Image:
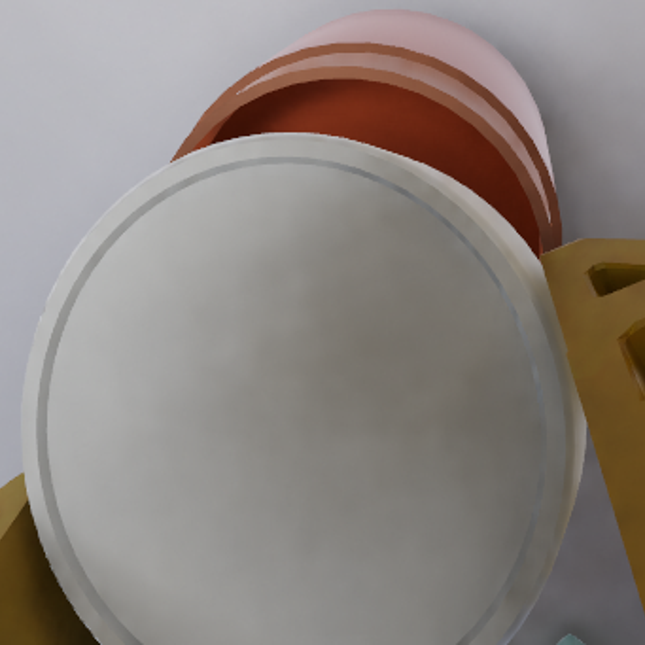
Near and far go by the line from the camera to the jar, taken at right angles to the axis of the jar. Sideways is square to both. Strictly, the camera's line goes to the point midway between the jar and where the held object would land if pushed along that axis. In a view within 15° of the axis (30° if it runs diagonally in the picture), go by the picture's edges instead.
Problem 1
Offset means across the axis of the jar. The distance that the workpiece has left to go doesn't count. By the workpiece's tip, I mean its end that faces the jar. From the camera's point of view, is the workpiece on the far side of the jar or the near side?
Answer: The far side
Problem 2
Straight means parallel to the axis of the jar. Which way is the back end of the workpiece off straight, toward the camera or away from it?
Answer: Toward the camera, by 14°.
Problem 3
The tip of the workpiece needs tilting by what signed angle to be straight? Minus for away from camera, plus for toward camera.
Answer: +14°
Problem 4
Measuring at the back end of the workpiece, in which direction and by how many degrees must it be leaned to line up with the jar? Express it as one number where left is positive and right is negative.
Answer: -15°
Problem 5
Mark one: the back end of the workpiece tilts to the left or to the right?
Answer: left
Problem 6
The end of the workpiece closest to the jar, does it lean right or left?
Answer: It leans right.
